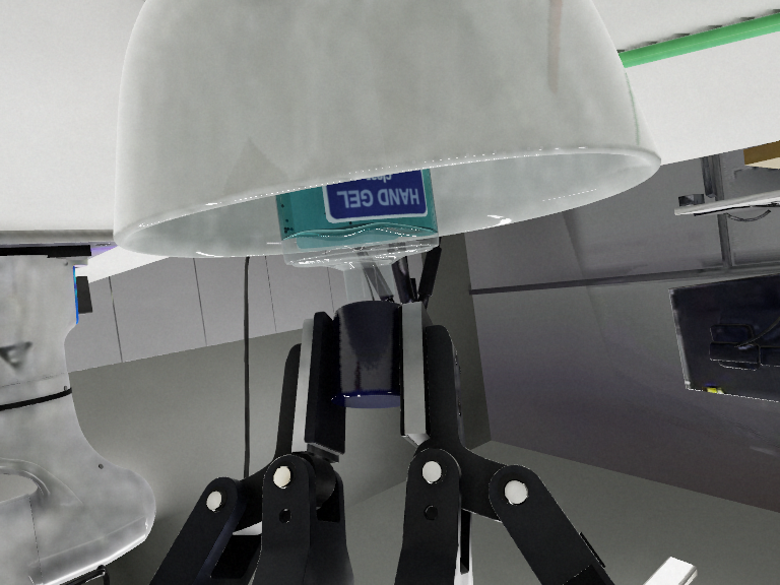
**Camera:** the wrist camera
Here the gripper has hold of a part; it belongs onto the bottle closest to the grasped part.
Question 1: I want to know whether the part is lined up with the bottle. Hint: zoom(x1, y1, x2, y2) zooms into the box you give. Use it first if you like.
zoom(250, 230, 480, 460)
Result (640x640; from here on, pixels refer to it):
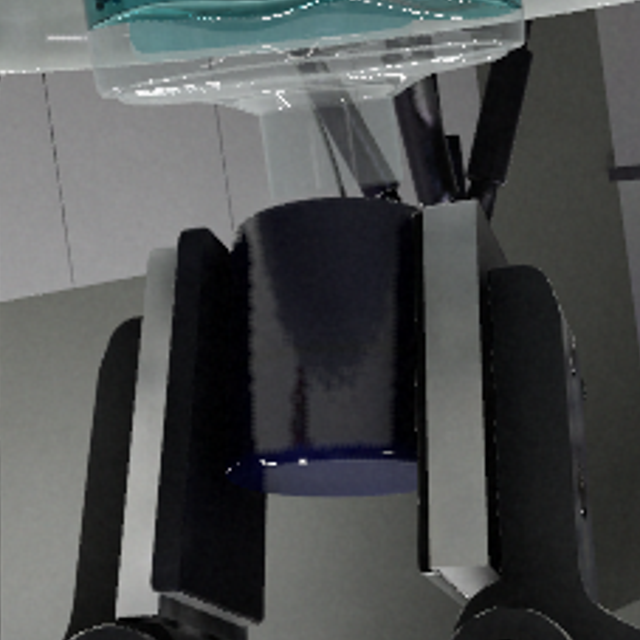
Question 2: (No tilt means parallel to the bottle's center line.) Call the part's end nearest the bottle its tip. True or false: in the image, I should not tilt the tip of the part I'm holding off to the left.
False
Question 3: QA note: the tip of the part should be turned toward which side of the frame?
Left
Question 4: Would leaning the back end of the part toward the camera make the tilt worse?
Yes
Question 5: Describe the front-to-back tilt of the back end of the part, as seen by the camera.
Leaning toward the camera
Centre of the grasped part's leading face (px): [341, 235]
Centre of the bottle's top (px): [324, 107]
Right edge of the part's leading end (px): [450, 232]
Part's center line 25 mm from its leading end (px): [344, 464]
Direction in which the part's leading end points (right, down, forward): [-0.02, -0.92, 0.39]
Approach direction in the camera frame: [-0.13, -0.99, -0.03]
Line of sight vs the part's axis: 70°
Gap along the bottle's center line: 14 mm
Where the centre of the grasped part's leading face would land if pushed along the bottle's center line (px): [324, 106]
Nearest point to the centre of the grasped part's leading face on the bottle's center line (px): [341, 234]
